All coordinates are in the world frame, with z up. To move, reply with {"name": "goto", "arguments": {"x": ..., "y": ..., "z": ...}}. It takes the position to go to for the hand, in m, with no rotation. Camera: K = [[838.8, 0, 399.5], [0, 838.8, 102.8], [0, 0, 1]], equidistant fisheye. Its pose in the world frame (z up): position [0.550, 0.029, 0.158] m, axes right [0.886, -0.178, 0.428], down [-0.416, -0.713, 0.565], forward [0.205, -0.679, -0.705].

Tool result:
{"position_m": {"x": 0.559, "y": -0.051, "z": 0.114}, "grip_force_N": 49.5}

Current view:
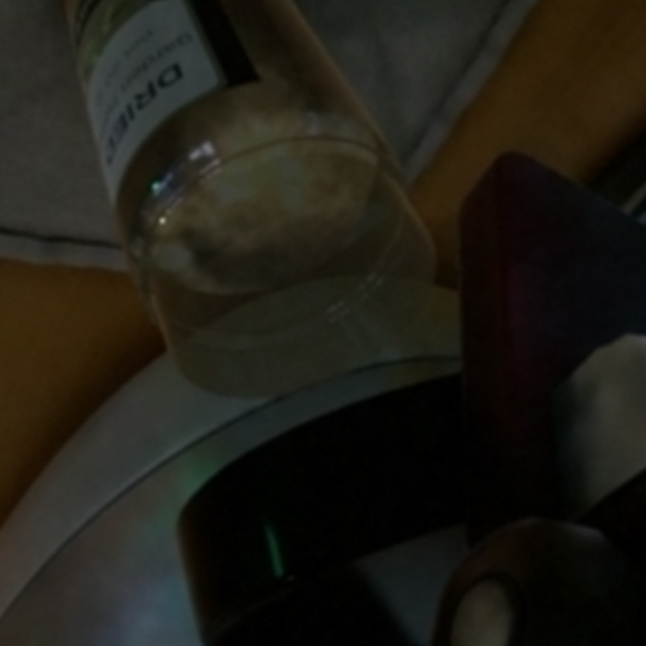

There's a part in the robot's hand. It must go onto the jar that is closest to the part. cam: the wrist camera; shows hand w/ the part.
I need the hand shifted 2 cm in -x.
{"name": "goto", "arguments": {"x": 0.539, "y": -0.051, "z": 0.114}}
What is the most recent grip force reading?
49.5 N
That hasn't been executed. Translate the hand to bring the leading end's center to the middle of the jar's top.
{"name": "goto", "arguments": {"x": 0.558, "y": -0.061, "z": 0.083}}
